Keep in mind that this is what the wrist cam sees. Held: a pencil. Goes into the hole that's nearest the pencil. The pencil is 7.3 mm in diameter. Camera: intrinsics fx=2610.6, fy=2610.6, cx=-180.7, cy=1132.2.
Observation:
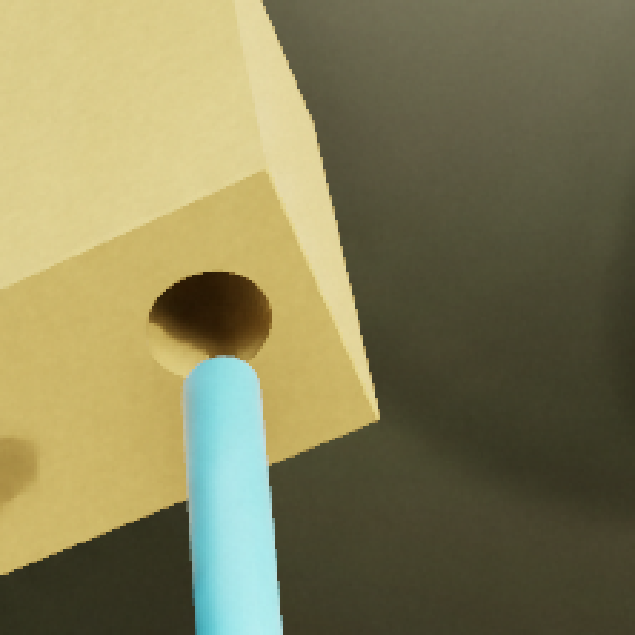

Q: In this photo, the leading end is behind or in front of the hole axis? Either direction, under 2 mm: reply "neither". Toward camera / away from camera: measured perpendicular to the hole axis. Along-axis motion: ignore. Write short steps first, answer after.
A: Leading end at (220, 383), hole at (208, 325)
Gap along the axis ≈ 14.6 mm
Pushed straight in, it lands at (204, 289)
Its miss has a component of 36.1 px toward the viewer
Scale that way ≈ 8.57 px/mm
Offset = 36.1 / 8.57 = 4.2 mm
=> in front
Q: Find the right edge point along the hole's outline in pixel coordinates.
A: (271, 311)
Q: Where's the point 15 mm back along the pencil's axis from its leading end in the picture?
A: (228, 487)
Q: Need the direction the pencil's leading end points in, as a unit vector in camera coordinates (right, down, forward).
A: [0.05, -0.80, 0.60]
